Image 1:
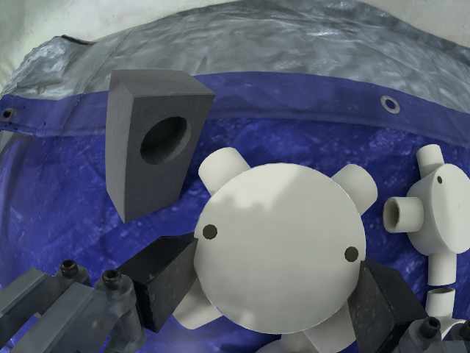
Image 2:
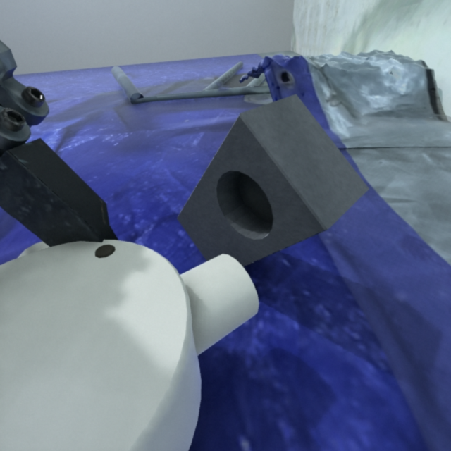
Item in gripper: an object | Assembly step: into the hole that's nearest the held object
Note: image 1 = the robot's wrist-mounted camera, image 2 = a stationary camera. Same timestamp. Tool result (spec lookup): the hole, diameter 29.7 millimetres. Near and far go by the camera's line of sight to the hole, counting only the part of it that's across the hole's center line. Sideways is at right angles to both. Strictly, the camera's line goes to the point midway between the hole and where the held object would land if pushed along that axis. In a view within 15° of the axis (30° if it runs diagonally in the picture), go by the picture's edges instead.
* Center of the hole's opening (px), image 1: (167, 142)
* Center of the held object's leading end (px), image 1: (218, 163)
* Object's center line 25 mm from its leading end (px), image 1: (243, 199)
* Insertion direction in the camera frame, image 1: [-0.66, -0.67, 0.35]
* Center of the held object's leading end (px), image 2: (237, 283)
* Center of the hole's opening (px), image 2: (242, 206)
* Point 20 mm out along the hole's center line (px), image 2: (204, 231)
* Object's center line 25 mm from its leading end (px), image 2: (175, 320)
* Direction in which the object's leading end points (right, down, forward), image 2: [0.81, -0.36, 0.46]
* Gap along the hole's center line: 18.9 mm
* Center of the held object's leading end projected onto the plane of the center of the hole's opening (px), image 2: (268, 256)
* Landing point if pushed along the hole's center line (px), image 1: (197, 142)
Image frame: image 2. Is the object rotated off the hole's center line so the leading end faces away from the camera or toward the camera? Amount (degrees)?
3 degrees toward
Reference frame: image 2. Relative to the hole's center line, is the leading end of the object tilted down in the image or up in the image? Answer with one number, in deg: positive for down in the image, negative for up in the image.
9
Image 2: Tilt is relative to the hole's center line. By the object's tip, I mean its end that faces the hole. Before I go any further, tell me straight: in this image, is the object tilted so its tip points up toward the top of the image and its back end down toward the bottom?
No
